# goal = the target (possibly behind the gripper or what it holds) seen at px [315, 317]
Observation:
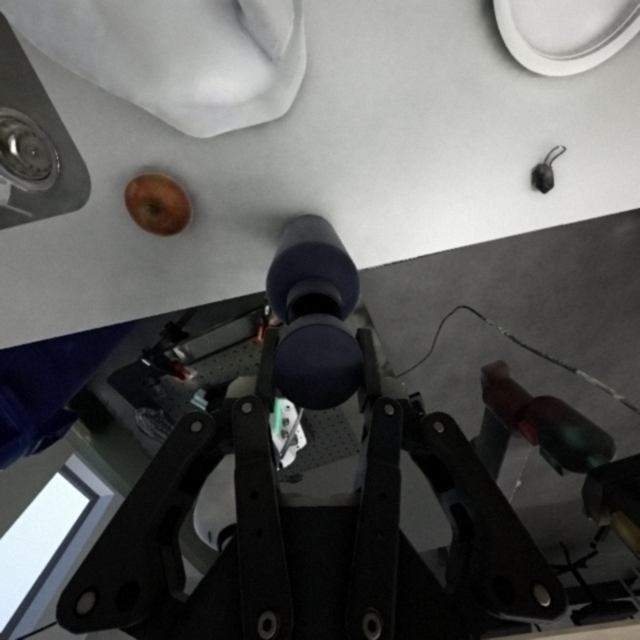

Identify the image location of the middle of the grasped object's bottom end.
[317, 350]

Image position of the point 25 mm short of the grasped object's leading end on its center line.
[318, 368]

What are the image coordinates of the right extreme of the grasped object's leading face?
[356, 348]

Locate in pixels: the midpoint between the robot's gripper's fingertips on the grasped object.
[317, 335]

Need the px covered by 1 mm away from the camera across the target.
1.4

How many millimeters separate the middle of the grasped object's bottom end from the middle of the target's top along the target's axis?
23.8 mm

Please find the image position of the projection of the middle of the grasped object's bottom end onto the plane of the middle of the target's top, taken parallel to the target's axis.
[316, 329]

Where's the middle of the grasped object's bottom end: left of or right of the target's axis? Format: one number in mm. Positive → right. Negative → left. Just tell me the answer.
0.1

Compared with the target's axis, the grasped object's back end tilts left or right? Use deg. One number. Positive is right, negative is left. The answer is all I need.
0

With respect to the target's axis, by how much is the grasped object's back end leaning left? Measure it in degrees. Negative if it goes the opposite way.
0

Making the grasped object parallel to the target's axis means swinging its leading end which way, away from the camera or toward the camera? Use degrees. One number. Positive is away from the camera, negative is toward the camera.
-16

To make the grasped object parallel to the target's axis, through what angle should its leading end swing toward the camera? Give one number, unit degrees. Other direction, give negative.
16

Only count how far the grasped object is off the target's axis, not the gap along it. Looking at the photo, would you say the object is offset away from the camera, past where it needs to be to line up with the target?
Yes

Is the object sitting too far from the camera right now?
Yes

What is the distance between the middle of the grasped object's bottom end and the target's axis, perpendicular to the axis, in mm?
8.6 mm
